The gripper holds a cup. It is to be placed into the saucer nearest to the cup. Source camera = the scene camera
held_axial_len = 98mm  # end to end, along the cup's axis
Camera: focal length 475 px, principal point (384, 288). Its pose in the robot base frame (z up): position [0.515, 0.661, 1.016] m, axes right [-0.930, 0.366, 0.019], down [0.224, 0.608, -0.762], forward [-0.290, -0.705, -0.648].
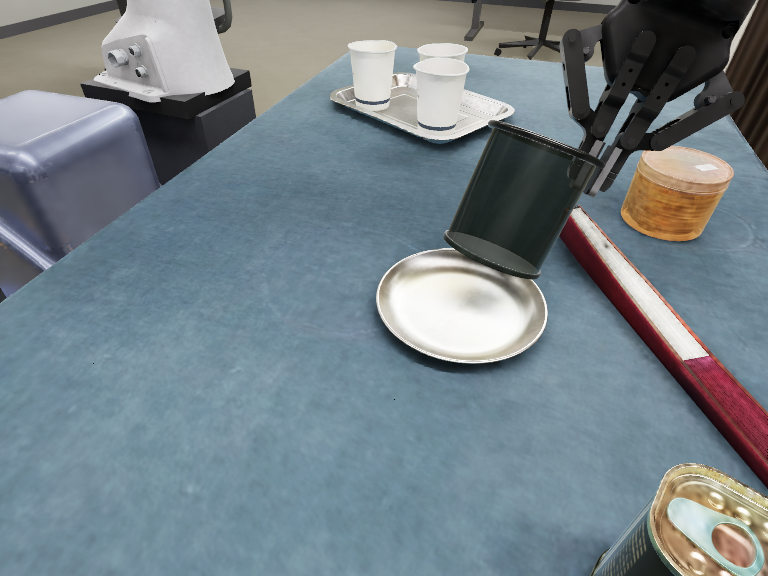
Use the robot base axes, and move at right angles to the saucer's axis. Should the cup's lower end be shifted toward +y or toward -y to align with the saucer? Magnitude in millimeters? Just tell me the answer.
10.3 mm +y
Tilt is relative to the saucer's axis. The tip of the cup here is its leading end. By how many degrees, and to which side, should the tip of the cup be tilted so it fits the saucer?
13.9° to the right
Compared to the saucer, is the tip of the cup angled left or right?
Left.
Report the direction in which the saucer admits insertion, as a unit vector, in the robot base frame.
[0.00, 0.00, -1.00]
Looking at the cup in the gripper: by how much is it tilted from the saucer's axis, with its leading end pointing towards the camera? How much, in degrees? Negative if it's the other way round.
+23.4
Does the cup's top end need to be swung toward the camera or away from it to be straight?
The top end needs to be swung toward the camera.
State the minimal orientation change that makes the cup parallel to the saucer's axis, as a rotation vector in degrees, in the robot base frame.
[-10, 25, 0]
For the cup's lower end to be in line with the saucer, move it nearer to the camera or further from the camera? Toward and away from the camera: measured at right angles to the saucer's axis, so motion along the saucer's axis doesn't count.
Nearer
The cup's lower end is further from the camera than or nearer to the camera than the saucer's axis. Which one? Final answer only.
Further
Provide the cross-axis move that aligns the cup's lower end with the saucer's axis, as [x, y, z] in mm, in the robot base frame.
[29.4, 10.3, 0.0]
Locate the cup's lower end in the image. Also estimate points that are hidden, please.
(490, 255)
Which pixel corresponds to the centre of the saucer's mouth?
(460, 297)
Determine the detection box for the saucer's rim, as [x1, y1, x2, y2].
[379, 250, 543, 359]
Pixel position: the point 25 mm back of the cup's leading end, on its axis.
(503, 228)
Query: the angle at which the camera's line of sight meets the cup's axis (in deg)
78.9
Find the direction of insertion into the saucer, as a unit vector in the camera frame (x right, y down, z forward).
[-0.02, 0.76, 0.65]
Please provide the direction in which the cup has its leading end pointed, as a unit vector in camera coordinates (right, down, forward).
[-0.35, 0.88, 0.33]
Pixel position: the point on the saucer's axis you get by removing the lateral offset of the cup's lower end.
(464, 270)
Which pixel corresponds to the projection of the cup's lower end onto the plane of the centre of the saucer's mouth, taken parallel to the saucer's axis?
(484, 282)
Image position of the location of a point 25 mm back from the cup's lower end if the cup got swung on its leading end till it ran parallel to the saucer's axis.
(495, 230)
